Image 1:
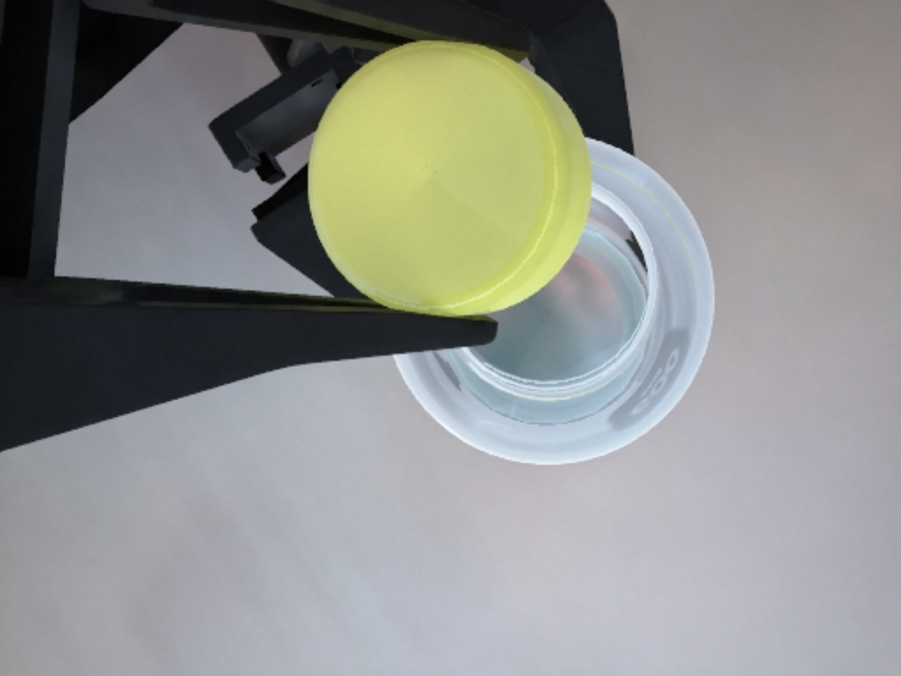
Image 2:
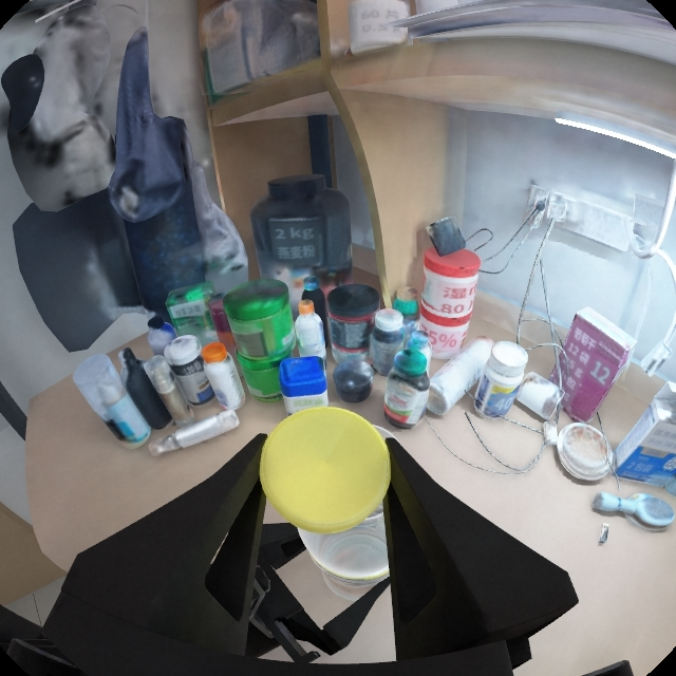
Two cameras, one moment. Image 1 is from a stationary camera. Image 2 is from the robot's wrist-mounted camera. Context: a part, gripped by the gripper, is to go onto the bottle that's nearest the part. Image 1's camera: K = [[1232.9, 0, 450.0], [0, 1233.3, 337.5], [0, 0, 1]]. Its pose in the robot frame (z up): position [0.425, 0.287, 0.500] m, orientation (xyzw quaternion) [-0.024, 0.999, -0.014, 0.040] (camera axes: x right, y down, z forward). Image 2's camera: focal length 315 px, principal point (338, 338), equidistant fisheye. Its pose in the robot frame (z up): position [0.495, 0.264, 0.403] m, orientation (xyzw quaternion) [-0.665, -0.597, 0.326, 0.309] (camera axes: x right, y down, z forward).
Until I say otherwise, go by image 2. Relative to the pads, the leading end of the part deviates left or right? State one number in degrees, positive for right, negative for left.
0
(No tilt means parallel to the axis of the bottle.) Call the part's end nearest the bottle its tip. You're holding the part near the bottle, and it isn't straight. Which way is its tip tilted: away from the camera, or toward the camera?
away
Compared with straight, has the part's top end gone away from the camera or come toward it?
Toward
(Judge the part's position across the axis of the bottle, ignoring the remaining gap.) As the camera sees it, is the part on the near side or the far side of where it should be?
the near side
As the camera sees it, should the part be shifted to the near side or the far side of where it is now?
the far side
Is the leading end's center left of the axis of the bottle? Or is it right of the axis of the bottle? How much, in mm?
left, 14 mm
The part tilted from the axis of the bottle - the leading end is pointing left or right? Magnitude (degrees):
left, 5°
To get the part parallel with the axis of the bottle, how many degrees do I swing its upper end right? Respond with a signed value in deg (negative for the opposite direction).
-5
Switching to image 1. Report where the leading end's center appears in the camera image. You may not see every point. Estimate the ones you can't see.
(467, 186)
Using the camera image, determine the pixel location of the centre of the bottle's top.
(547, 281)
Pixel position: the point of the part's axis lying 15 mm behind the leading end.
(435, 179)
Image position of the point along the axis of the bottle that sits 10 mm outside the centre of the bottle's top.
(547, 276)
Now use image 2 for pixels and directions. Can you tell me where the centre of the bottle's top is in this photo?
(359, 457)
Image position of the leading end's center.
(325, 477)
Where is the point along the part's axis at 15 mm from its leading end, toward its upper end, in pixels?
(325, 465)
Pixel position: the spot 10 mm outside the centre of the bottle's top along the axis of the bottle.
(359, 444)
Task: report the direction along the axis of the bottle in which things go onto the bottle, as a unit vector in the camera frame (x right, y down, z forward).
[0.06, 0.80, 0.60]
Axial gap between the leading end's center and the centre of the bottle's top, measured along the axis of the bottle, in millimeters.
11 mm
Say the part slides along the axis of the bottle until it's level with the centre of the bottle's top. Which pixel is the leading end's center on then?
(327, 490)
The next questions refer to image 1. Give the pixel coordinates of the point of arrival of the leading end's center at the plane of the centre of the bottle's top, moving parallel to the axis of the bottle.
(471, 196)
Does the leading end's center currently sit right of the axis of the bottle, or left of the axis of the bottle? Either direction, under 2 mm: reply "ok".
left
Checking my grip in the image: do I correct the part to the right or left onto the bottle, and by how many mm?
Right, 13 mm
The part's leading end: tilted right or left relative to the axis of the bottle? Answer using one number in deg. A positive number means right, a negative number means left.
+14
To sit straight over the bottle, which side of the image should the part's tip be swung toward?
Left
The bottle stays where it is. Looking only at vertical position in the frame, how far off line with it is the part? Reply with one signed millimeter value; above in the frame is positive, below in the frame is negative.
+15 mm
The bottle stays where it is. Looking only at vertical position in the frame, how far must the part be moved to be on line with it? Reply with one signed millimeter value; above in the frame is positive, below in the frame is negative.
-15 mm
